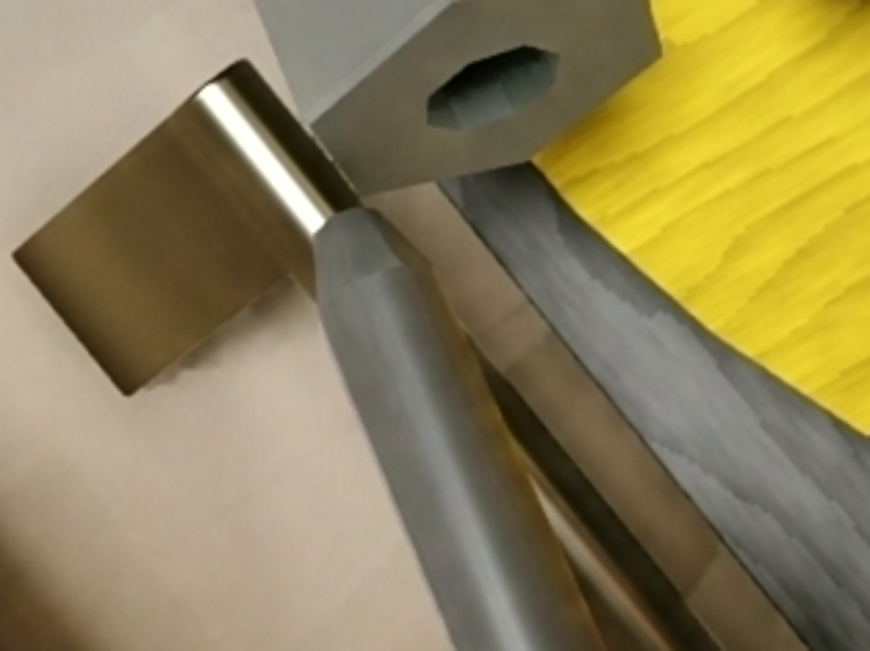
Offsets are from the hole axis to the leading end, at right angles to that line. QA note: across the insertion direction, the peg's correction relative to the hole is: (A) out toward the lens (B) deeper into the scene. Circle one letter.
A
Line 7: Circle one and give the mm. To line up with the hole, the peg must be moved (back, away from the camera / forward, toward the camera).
Forward, toward the camera, 4 mm
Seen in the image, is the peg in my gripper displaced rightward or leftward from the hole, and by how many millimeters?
Leftward, 11 mm
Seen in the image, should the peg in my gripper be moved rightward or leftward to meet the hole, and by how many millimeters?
Rightward, 11 mm
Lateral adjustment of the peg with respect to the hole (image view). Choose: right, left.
Right
